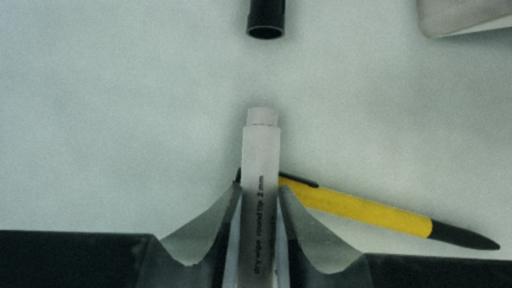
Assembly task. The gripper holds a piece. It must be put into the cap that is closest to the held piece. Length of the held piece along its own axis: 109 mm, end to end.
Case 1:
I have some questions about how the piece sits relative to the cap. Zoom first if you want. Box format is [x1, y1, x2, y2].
[120, 10, 390, 280]
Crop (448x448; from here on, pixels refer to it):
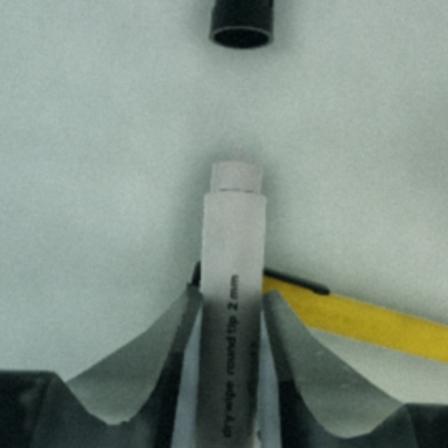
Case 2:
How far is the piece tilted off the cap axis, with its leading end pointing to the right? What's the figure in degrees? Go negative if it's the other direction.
0
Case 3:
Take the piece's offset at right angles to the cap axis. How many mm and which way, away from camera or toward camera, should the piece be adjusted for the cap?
4.6 mm toward the camera.
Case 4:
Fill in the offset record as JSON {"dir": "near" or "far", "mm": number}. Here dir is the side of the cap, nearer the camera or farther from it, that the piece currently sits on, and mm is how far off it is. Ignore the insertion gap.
{"dir": "far", "mm": 4.6}
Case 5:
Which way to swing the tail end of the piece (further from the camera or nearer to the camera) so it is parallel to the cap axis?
further
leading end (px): (239, 147)
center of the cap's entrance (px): (241, 38)
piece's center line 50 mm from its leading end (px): (229, 343)
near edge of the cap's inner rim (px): (241, 28)
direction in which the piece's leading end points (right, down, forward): [0.05, -0.99, 0.13]
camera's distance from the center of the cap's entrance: 15.0 cm
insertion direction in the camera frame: [0.04, -1.00, 0.03]
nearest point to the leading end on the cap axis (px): (237, 144)
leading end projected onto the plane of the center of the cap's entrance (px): (243, 44)
